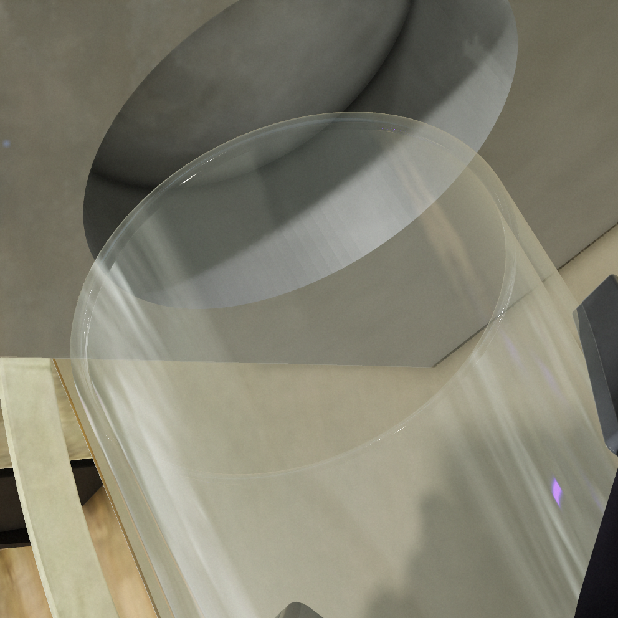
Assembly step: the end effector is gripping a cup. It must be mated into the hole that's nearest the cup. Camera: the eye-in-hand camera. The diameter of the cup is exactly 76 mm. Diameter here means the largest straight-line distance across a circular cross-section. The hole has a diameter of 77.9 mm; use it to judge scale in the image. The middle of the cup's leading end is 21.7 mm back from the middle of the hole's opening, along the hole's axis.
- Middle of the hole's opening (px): [315, 167]
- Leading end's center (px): [310, 327]
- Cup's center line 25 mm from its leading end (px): [369, 438]
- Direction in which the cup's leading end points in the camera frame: [-0.34, -0.62, 0.70]
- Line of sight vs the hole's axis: 57°
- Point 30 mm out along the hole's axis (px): [404, 309]
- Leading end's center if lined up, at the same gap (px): [377, 267]
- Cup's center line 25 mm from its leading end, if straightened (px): [384, 459]
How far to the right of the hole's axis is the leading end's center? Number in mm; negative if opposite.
-14
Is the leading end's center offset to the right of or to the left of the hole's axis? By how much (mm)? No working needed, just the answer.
14 mm left
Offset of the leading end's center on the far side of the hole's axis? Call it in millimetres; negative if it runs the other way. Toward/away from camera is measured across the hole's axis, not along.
+7
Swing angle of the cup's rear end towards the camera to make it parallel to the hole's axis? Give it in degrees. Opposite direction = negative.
-21
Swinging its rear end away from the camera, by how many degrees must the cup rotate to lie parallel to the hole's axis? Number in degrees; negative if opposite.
+21
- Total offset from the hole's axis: 16 mm
